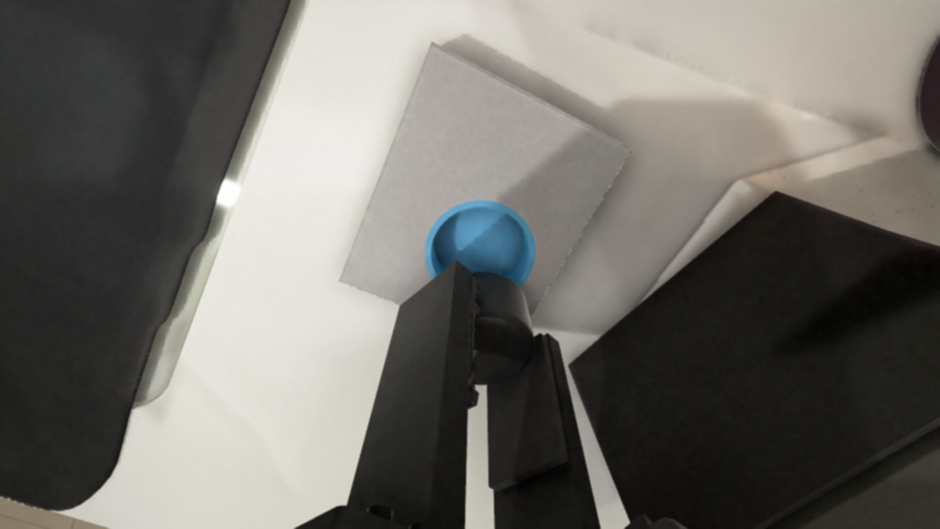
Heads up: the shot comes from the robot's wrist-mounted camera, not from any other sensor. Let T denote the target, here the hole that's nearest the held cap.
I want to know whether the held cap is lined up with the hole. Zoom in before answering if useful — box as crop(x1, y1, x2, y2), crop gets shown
crop(370, 160, 650, 440)
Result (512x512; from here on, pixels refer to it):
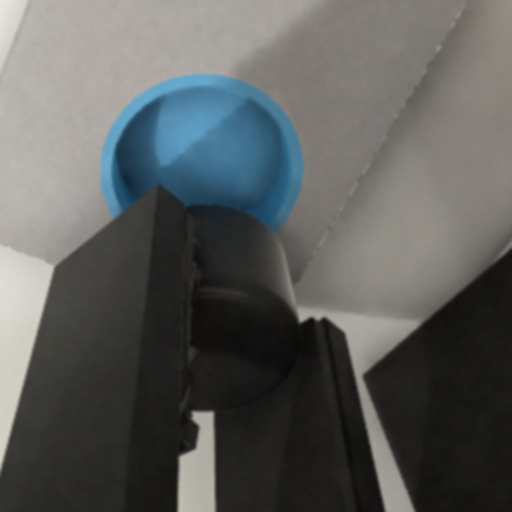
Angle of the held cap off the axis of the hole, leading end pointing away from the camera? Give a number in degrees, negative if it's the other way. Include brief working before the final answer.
If it were straight, the held cap would be seen about 29° from end-on
It's seen about 41° from end-on
Its back end leans 41 - 29 = 12° away from the camera, so its leading end points towards the camera
=> -12
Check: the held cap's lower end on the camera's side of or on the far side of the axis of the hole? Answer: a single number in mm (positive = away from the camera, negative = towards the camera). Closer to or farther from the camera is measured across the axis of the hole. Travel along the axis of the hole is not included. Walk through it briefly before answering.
Leading end at (202, 270), hole at (201, 173)
Gap along the axis ≈ 7.2 mm
Pushed straight in, it lands at (200, 254)
Its miss has a component of 79.6 px away from the camera
Scale that way ≈ 4.37 px/mm
Offset = 79.6 / 4.37 = 18.2 mm
=> 18.2
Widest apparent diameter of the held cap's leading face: 167 px
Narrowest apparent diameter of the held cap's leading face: 127 px
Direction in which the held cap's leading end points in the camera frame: [-0.03, -0.57, 0.82]
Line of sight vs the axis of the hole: 22 degrees
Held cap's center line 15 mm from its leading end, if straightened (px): (206, 309)
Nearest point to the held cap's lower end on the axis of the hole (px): (203, 187)
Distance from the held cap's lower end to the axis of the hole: 18.4 mm
